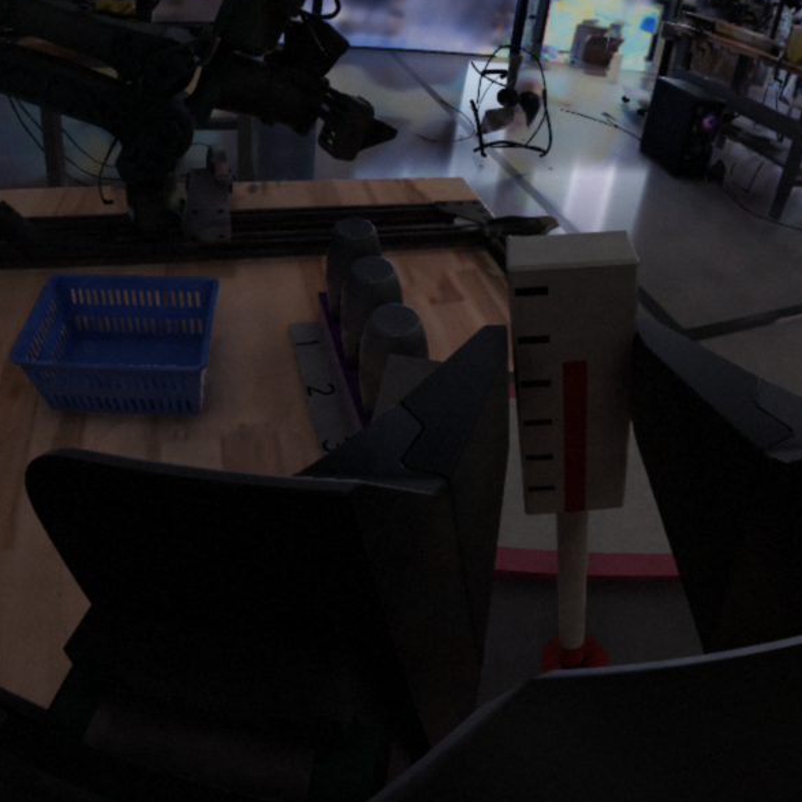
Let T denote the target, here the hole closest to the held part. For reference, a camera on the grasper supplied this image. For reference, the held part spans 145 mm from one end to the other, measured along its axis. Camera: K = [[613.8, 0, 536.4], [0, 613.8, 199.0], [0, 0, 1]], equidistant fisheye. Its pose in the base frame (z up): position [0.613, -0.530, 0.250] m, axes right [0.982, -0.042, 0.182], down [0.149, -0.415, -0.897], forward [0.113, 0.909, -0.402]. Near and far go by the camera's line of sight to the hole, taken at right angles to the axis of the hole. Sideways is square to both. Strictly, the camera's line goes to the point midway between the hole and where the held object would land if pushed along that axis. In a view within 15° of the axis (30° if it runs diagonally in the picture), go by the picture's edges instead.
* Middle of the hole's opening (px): (574, 660)
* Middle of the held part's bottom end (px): (571, 661)
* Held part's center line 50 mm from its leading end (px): (572, 583)
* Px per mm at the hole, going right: 3.1
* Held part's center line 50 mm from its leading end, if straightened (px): (616, 588)
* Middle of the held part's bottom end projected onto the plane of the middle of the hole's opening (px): (566, 669)
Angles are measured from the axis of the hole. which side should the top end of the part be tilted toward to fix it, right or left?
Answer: right
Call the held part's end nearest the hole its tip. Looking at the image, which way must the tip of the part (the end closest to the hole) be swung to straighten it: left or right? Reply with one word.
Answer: left
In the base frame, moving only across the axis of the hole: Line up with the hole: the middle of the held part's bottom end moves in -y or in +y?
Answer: +y
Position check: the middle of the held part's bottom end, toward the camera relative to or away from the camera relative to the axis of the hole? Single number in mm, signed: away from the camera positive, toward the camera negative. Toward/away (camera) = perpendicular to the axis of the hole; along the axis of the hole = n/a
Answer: -4
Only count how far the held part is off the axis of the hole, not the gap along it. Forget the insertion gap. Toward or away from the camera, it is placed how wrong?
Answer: Too much toward the camera
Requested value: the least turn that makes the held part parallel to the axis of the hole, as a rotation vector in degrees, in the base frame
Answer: [2, 13, 0]
